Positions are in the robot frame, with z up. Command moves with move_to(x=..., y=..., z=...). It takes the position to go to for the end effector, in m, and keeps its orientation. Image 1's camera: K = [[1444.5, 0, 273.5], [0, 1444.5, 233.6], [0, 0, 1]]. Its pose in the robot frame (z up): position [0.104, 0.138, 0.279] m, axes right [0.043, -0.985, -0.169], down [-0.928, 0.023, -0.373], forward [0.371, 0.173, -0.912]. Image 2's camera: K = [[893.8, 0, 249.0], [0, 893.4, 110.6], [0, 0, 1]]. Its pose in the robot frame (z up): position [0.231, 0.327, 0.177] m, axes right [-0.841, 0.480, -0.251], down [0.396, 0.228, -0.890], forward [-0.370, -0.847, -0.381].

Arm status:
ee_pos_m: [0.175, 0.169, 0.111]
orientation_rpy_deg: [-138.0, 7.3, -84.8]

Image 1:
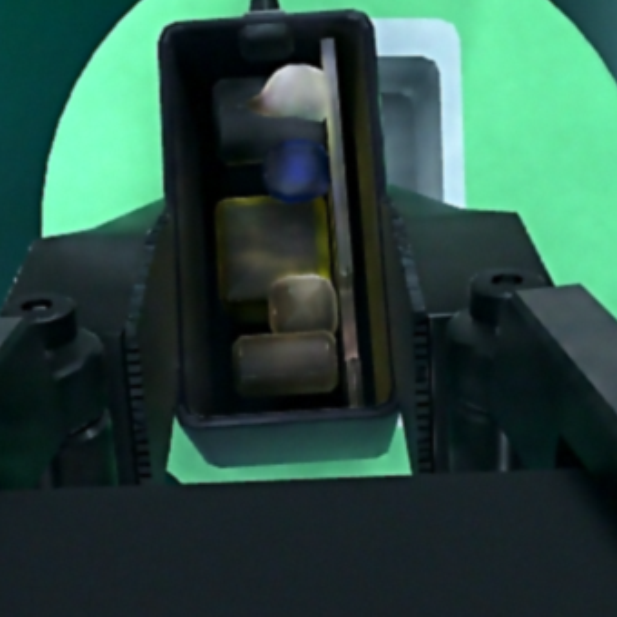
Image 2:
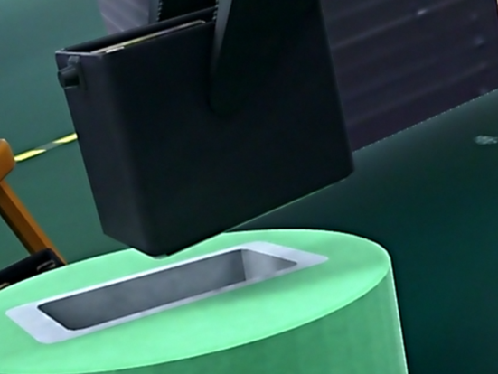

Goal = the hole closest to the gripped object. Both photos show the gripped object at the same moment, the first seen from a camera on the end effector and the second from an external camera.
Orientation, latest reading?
[-138.0, 7.3, -84.8]
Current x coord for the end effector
0.175 m
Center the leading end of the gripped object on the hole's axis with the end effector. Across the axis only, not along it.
move_to(x=0.188, y=0.158, z=0.111)
